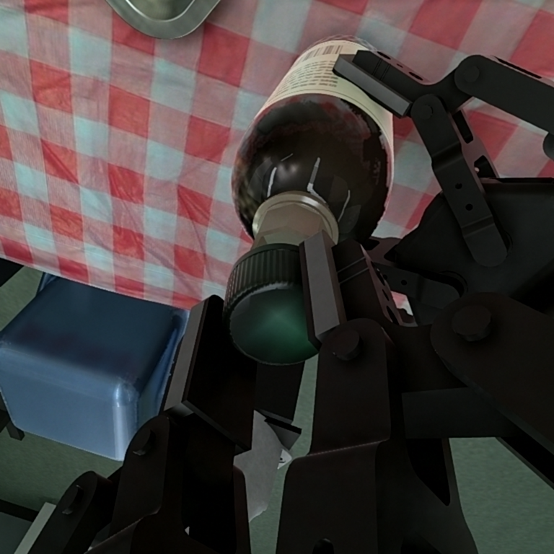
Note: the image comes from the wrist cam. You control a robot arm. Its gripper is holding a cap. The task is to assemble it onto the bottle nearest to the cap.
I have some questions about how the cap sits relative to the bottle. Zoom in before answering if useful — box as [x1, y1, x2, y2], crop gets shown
[210, 170, 410, 370]
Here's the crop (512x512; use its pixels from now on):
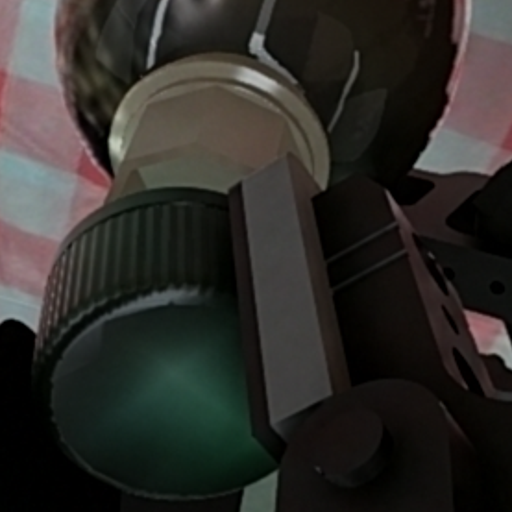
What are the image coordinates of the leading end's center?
(178, 299)
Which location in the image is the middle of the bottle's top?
(195, 229)
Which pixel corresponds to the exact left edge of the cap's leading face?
(47, 272)
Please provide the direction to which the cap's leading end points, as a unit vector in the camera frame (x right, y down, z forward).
[0.01, -0.58, 0.82]
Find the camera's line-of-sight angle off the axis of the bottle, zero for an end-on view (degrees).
37.9°
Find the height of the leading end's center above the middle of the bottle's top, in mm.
11.6 mm
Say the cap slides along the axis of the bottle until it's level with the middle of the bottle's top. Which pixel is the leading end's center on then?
(197, 237)
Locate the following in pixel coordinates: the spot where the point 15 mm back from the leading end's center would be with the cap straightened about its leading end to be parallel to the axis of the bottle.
(148, 393)
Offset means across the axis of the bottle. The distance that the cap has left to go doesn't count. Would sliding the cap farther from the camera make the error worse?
Yes
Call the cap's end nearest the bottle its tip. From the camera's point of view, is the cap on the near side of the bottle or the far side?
The far side.
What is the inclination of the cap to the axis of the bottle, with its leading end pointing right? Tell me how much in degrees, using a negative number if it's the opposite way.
-10.3
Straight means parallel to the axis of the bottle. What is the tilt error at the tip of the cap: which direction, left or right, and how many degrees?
Left, 10.3°
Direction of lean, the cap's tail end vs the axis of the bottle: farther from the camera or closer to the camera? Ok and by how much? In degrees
closer, 6.3°
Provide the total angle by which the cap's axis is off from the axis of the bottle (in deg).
12.1°
